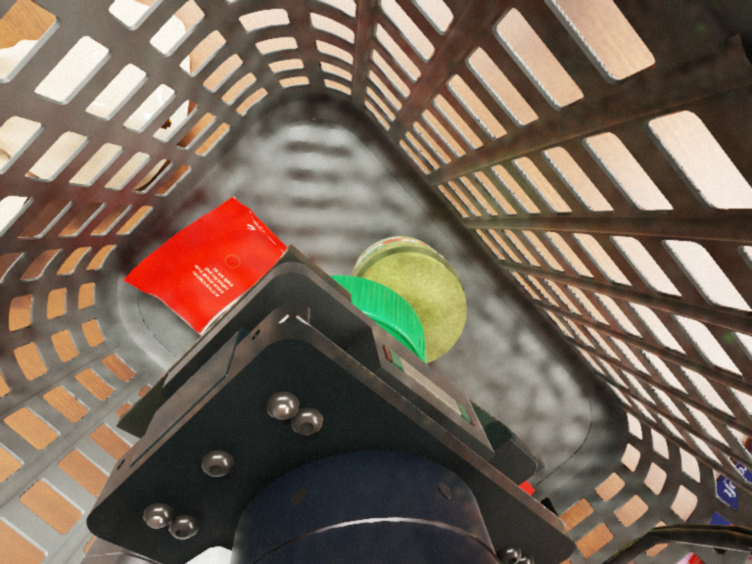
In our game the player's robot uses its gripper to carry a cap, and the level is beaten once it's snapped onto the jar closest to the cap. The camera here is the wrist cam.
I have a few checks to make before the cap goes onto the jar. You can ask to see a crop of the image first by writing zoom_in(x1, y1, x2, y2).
zoom_in(140, 144, 560, 564)
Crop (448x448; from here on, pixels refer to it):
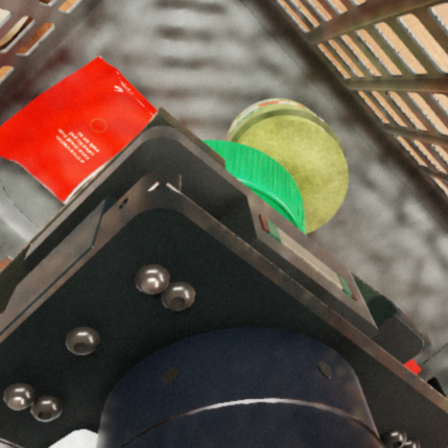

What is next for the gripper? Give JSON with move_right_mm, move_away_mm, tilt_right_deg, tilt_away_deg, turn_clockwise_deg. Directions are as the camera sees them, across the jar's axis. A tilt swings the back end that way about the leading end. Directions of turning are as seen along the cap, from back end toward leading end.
{"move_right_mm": 32.6, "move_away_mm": 4.9, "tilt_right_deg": 6, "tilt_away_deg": -21, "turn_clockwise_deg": 0}
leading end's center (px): [216, 212]
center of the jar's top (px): [288, 179]
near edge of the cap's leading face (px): [197, 139]
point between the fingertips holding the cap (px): [215, 187]
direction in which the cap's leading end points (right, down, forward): [0.02, -0.54, 0.84]
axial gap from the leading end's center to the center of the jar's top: 47 mm
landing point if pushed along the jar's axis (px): [221, 179]
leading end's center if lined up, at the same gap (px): [301, 212]
